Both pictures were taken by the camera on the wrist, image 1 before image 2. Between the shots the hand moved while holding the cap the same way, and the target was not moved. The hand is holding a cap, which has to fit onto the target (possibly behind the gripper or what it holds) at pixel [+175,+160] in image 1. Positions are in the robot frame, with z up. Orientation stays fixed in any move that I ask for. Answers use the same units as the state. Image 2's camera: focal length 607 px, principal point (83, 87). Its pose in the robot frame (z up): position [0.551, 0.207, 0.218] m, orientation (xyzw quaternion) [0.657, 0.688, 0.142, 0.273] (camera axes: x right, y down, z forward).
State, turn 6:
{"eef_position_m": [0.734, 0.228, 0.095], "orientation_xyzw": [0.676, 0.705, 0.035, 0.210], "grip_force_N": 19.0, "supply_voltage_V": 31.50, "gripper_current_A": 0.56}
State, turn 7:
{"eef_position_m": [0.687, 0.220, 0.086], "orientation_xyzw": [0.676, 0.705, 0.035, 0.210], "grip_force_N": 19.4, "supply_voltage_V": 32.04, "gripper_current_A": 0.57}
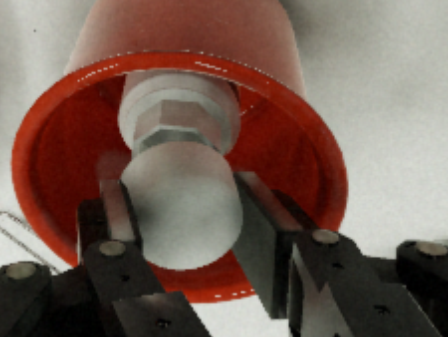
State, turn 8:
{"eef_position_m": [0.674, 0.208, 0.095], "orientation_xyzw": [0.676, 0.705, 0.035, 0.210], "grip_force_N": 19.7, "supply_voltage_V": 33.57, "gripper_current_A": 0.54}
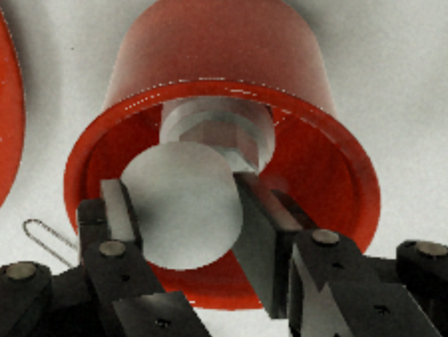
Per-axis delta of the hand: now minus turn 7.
[-0.013, -0.012, 0.009]
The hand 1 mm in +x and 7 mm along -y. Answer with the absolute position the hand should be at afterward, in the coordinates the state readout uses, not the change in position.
[0.675, 0.201, 0.095]
